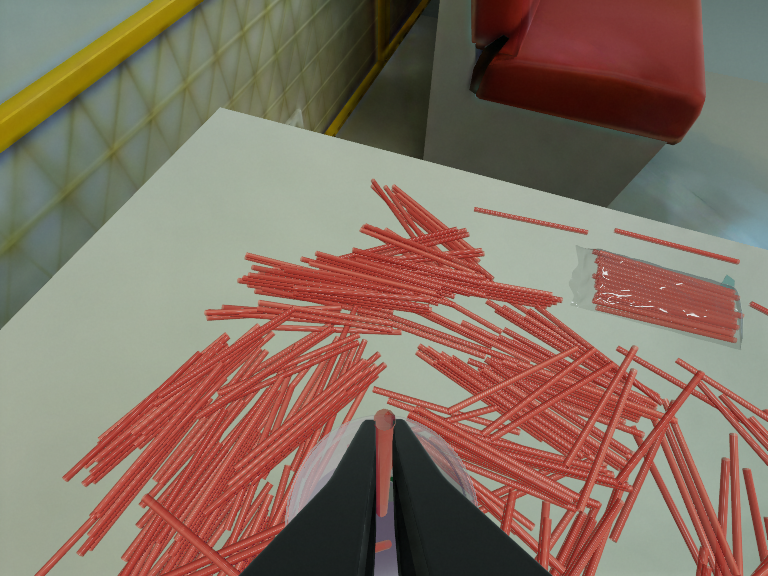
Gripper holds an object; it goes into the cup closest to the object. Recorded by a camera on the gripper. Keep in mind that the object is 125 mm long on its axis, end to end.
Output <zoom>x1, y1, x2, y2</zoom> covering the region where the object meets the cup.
<zoom>230, 276, 530, 576</zoom>
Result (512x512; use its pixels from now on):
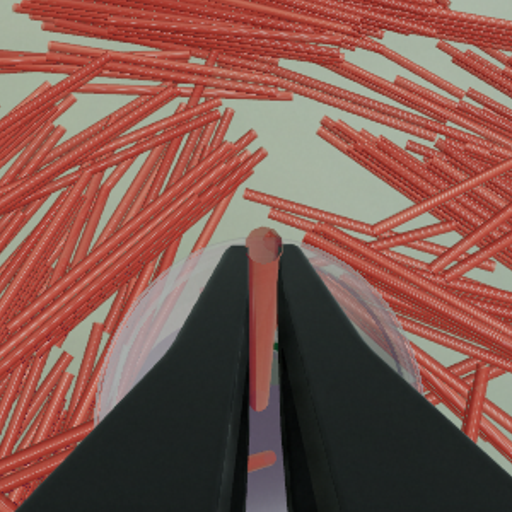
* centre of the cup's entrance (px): [260, 400]
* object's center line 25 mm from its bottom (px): [259, 382]
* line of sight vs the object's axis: 9.1 deg
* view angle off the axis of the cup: 5.8 deg
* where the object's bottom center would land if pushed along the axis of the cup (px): [258, 401]
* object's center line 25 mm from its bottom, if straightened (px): [259, 389]
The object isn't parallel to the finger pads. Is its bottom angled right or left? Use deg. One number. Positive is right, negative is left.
+0.1
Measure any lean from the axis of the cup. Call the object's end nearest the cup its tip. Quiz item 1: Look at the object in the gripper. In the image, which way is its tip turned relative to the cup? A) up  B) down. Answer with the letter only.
B
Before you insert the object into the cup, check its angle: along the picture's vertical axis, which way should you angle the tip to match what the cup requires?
Up
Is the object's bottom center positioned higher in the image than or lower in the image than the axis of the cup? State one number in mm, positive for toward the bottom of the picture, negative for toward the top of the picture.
+0.2
